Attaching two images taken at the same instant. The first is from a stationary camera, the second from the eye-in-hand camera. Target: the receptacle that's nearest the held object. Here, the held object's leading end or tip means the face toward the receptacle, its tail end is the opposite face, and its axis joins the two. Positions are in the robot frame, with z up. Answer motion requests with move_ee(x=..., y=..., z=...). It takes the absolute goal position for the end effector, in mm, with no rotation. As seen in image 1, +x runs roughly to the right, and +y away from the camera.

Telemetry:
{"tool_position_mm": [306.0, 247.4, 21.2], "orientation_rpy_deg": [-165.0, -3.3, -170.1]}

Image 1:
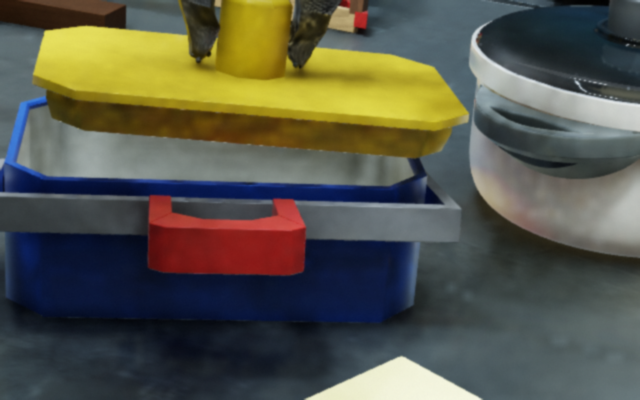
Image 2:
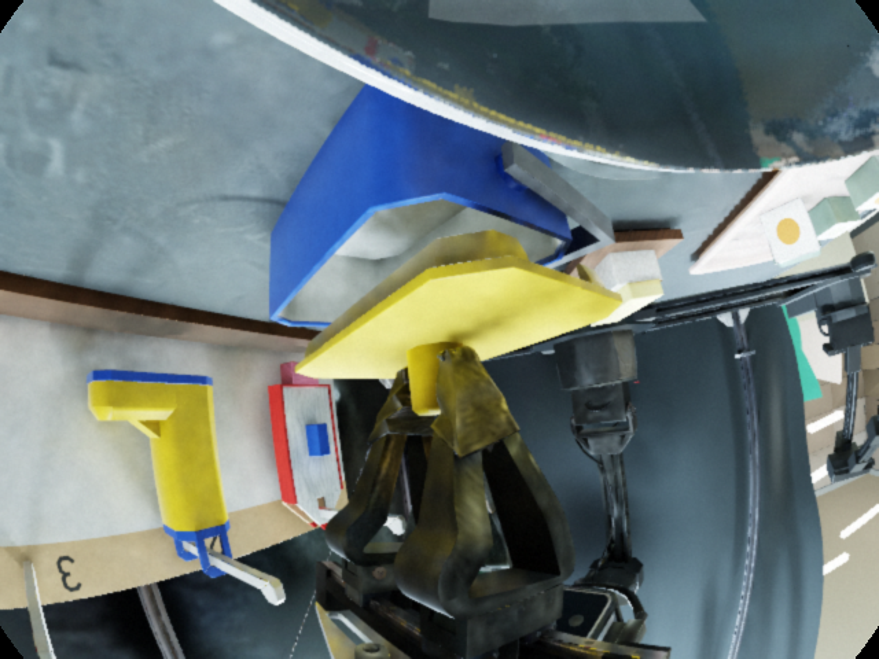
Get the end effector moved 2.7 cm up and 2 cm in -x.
move_ee(x=286.0, y=247.4, z=48.2)
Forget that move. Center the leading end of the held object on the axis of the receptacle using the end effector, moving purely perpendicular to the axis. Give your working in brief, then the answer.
Now at [306.0, 247.4, 21.2]
Move by [-9.0, 7.5, 0.0]
x: 306.0 - 9.0 = 297.0
y: 247.4 + 7.5 = 254.9
z: 21.2 + 0.0 = 21.2
Answer: move_ee(x=297.0, y=254.9, z=21.2)
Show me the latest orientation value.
[-165.0, -3.3, -170.1]
